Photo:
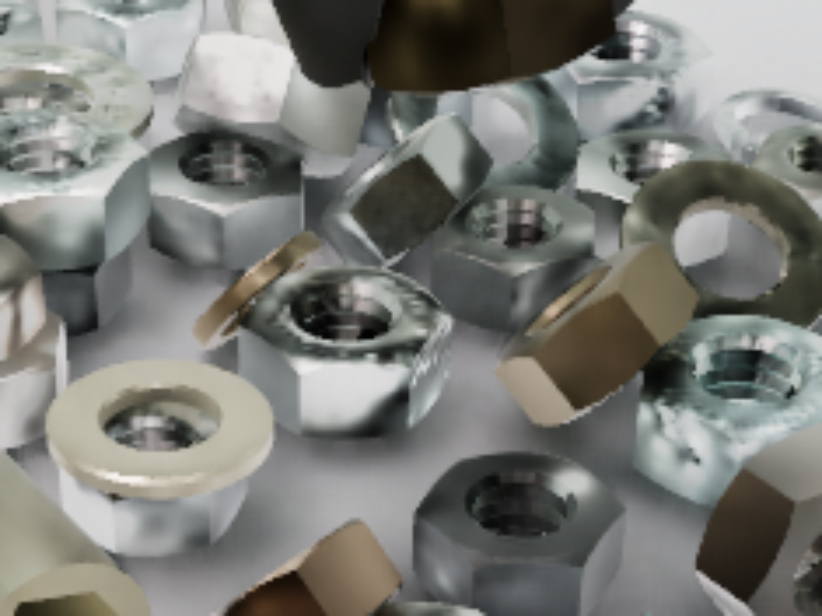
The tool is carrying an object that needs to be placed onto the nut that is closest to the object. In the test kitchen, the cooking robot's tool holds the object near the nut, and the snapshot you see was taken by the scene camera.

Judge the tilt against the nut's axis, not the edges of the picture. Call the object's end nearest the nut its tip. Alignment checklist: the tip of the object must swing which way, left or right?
left
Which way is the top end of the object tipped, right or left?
It's tipped left.
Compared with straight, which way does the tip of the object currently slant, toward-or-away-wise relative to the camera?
Toward the camera
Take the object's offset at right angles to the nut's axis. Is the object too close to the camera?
No.
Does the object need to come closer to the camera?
Yes.
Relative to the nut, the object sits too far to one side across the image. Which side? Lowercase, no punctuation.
left
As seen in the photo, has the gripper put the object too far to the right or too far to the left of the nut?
It has put it too far to the left.
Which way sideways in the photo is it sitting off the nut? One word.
left
